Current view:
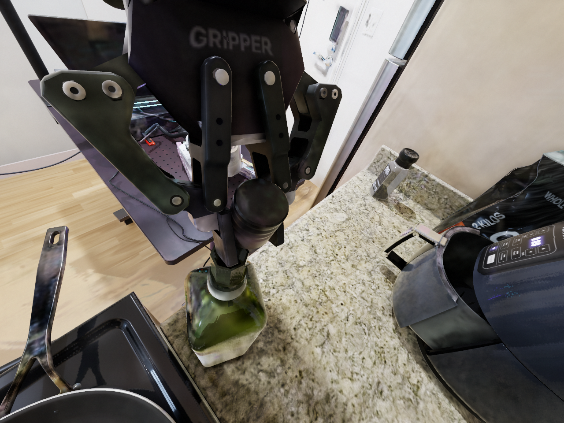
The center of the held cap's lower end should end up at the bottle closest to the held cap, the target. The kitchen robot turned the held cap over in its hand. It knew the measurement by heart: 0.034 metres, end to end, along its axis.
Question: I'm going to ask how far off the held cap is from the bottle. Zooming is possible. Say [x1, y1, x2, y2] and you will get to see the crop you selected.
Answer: [200, 180, 320, 300]
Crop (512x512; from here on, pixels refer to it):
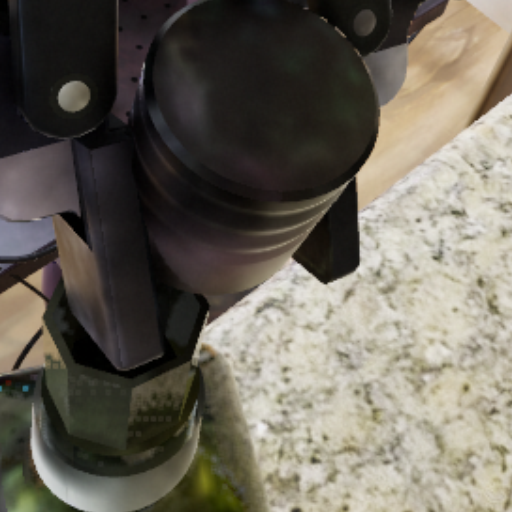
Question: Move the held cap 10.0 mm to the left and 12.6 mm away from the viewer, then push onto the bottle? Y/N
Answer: No. That move goes the wrong way. Swing the held cap's tail end 7 degrees to the left and 9 degrees away from the viewer, pivoting on its bottom. Shift the held cap 10.0 mm to the left and 12.6 mm toward the viewer. Then guide it straight on.
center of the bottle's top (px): x=128, y=311
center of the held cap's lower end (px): x=208, y=200
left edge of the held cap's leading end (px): x=108, y=182
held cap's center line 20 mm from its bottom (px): x=240, y=140
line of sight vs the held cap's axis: 28 degrees
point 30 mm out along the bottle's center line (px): x=136, y=203
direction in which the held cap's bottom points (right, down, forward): [-0.34, 0.48, 0.81]
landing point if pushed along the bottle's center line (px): x=199, y=250
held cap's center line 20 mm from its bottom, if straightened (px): x=224, y=119
